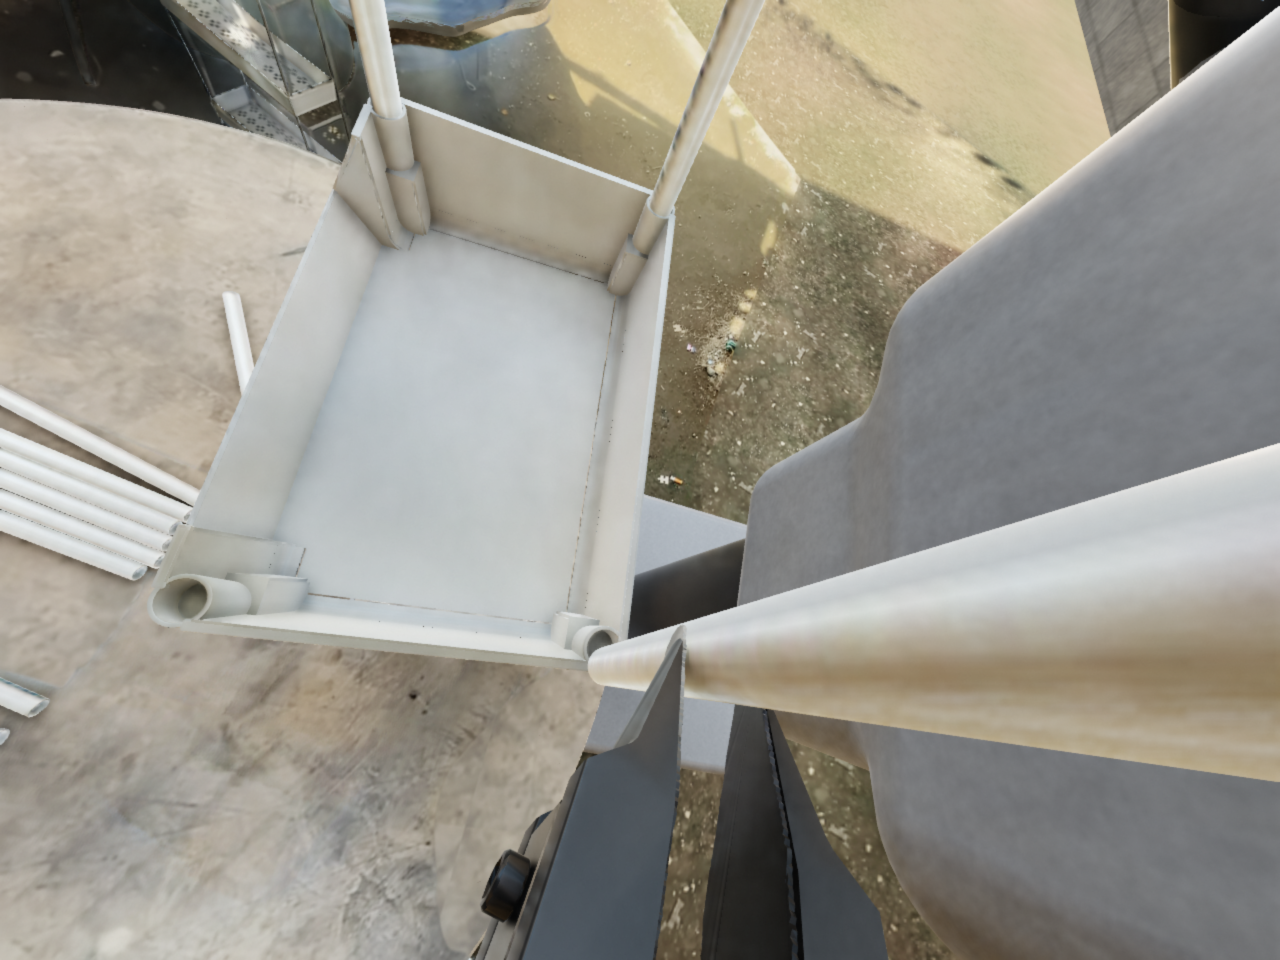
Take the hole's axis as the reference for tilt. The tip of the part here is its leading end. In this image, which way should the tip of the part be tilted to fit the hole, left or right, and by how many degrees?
Left, 3.6 degrees

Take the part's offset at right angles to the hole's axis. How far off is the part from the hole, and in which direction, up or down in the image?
6.2 mm down

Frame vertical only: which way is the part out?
Toward the bottom

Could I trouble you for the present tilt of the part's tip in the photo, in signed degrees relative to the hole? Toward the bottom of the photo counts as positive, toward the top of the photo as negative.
+5.1°

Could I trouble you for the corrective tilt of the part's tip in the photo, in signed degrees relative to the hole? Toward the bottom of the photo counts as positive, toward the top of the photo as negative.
-5.1°

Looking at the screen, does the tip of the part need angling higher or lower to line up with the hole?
Higher

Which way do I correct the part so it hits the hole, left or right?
right

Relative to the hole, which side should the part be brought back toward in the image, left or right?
Right
